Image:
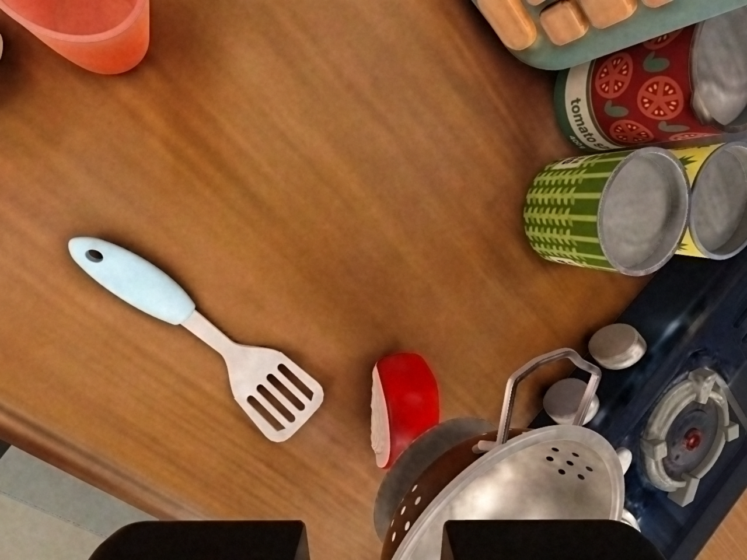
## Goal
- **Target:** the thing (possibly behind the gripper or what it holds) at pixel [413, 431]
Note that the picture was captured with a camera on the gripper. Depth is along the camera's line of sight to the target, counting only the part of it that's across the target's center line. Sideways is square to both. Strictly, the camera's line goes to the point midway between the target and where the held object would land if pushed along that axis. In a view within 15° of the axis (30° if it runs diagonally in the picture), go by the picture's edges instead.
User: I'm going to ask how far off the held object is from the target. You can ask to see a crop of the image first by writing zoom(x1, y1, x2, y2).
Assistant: zoom(350, 330, 580, 560)
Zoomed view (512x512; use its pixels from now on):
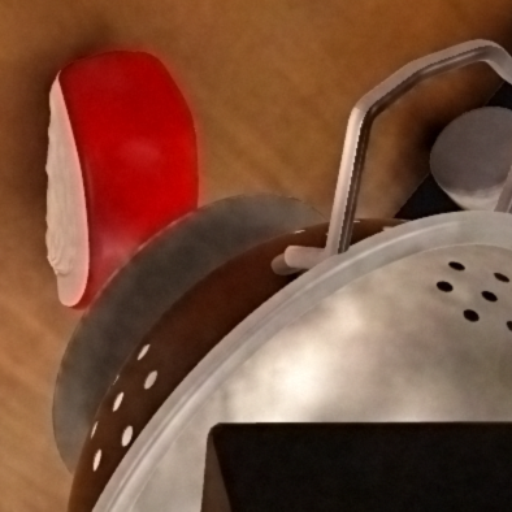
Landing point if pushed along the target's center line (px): (115, 234)
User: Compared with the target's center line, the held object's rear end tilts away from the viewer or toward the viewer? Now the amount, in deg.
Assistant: Away, 7°
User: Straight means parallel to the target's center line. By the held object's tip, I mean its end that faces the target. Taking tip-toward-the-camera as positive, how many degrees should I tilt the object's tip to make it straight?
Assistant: -7 degrees
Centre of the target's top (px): (140, 226)
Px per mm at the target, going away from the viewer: 3.8
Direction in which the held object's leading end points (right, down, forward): [-0.43, -0.26, 0.86]
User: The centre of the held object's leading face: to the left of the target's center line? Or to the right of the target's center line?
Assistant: Left
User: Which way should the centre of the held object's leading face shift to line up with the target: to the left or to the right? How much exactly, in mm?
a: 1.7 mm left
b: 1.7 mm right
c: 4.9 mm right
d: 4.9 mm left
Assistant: c
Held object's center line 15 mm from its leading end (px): (262, 412)
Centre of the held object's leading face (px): (208, 348)
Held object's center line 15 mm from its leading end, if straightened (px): (256, 407)
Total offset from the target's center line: 5.8 mm
